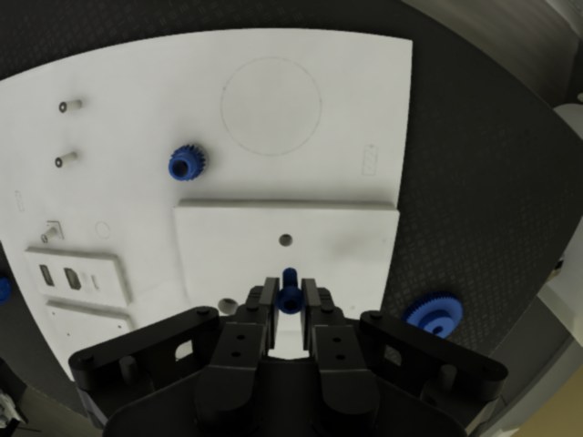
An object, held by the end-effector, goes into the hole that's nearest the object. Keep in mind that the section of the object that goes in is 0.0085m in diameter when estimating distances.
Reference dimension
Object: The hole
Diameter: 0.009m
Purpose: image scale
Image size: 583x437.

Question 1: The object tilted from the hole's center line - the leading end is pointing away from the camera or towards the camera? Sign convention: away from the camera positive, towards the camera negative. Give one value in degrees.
0

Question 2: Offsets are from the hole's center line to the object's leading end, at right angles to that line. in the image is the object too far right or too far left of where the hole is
too far right

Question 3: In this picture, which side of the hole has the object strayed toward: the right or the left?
It has strayed toward the right.

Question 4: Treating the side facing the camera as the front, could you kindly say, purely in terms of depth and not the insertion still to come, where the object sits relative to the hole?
Behind it

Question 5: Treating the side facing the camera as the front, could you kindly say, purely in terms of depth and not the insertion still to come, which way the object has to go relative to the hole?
Toward the front

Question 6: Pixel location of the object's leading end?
[289, 273]

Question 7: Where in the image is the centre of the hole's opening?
[285, 240]

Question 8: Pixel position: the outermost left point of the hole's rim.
[279, 240]

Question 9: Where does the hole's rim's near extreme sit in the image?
[285, 234]

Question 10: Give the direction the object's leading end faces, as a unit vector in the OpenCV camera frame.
[-0.02, -0.40, 0.91]

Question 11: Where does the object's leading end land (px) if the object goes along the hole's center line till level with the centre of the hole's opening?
[289, 246]

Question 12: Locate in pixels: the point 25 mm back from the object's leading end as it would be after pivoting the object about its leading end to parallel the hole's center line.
[289, 300]
